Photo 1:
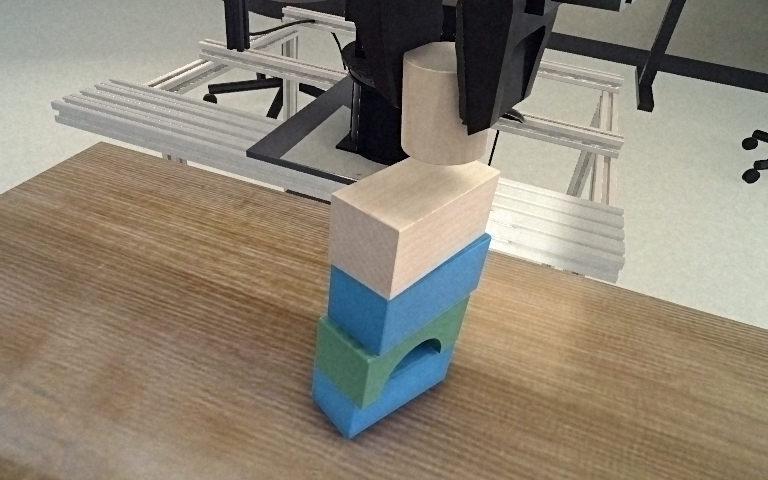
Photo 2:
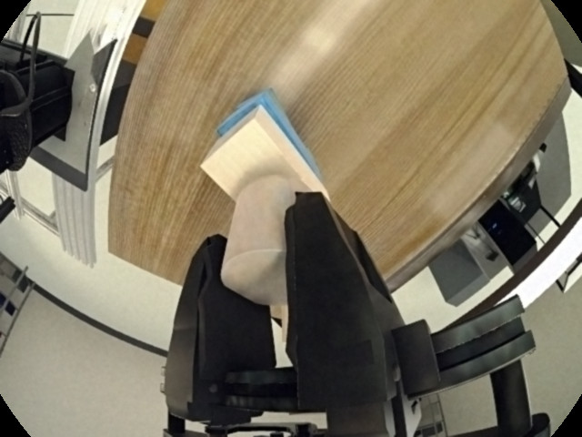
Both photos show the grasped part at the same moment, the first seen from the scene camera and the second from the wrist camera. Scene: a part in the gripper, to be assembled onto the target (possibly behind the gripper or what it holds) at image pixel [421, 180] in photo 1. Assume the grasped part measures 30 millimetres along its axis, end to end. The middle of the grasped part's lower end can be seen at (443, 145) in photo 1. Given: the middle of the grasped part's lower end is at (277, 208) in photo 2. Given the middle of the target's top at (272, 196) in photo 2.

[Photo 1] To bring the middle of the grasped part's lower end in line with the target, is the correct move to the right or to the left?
left
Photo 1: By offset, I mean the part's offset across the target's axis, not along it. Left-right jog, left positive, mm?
5 mm
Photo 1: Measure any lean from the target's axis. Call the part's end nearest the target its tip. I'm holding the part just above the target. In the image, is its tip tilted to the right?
Yes
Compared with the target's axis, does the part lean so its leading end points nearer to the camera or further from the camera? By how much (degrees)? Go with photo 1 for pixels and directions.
further, 1°
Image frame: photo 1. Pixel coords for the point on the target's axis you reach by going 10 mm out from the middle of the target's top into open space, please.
(425, 155)
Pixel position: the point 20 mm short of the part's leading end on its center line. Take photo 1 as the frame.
(448, 87)
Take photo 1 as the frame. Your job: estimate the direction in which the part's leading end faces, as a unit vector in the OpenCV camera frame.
[-0.01, 0.81, 0.59]
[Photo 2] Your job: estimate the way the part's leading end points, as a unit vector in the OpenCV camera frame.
[-0.01, -0.69, 0.72]
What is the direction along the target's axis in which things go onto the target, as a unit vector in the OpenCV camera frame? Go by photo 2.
[-0.03, -0.62, 0.78]
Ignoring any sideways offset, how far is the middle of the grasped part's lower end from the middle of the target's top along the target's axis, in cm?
1.5 cm
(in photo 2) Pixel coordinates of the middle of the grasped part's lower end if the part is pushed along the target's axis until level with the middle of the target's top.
(277, 186)
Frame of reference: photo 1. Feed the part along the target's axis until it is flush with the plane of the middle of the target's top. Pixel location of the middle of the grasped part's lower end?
(436, 183)
